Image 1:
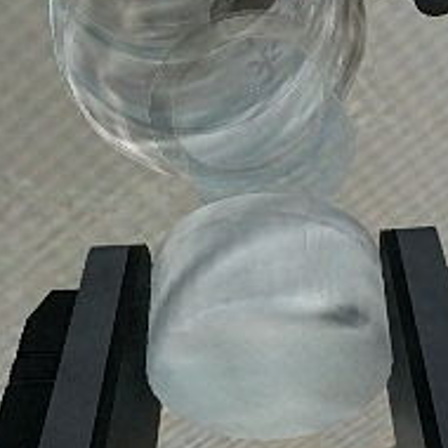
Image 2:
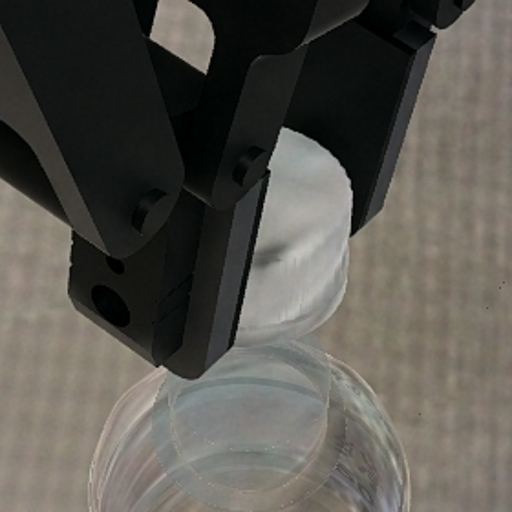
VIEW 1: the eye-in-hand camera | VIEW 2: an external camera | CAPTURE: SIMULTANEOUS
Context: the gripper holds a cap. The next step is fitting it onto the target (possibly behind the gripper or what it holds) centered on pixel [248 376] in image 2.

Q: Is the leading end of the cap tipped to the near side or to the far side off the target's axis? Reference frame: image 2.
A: near side

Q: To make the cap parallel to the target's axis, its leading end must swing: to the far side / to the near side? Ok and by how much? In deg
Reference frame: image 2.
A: 15 deg to the far side

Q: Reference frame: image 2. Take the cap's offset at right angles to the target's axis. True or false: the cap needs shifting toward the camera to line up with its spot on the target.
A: True

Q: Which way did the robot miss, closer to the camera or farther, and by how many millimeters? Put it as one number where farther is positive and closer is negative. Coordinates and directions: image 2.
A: +8.4 mm
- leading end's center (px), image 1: (267, 275)
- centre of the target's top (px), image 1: (274, 160)
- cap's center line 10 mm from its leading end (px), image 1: (270, 336)
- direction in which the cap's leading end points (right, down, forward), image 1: [-0.05, -0.72, 0.70]
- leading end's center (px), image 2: (241, 271)
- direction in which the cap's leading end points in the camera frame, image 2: [-0.05, 0.69, 0.72]
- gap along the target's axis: 17.2 mm
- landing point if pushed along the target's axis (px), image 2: (241, 328)
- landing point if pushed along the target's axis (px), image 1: (239, 201)

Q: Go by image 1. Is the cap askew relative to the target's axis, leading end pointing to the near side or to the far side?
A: near side
